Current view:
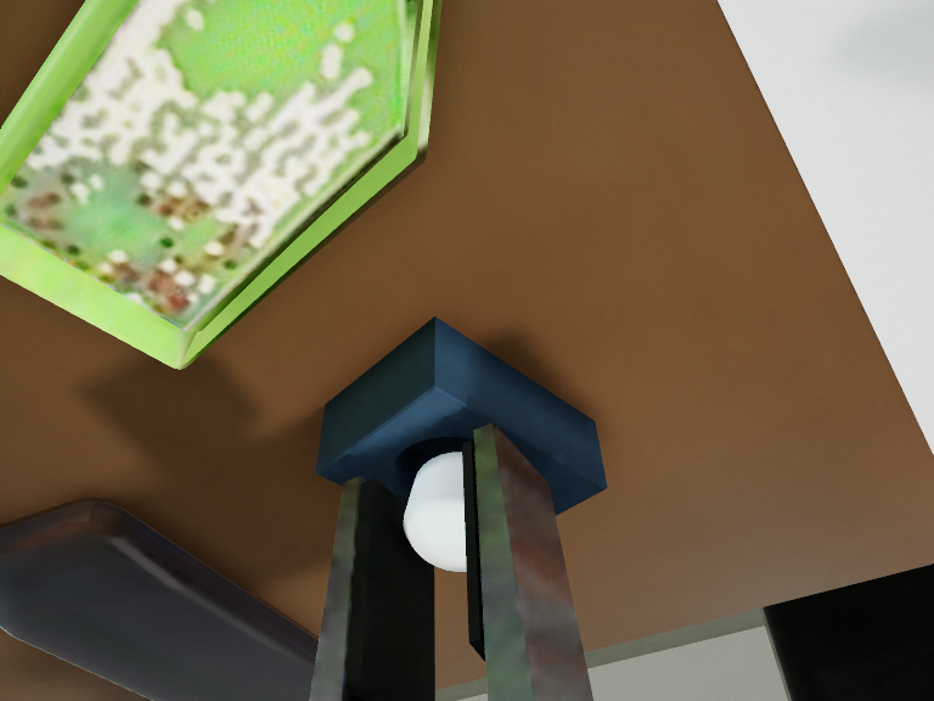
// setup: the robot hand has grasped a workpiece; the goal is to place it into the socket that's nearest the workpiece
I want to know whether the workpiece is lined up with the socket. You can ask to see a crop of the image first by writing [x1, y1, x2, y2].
[300, 320, 550, 570]
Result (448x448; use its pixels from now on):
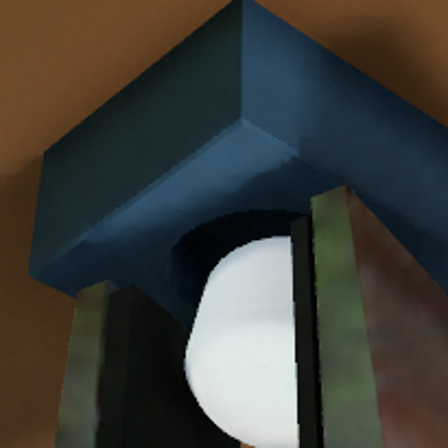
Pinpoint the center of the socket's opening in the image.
(265, 269)
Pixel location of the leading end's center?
(295, 311)
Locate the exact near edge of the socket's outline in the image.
(263, 209)
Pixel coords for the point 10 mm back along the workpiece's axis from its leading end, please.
(283, 370)
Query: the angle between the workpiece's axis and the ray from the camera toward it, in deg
42°
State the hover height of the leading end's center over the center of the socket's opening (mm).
6.2 mm
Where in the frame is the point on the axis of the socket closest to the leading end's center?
(265, 313)
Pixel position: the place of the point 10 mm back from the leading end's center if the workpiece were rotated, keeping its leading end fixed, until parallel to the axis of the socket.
(297, 387)
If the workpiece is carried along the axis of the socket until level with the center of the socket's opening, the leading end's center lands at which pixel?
(293, 267)
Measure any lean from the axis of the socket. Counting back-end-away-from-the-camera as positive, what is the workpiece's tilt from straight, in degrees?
-16 degrees
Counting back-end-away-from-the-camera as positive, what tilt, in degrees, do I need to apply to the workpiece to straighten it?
16 degrees
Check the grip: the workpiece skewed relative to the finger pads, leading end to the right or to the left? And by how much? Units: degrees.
0°
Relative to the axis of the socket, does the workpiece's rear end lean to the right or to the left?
Left
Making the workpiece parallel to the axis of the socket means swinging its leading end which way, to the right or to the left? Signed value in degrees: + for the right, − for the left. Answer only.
-9
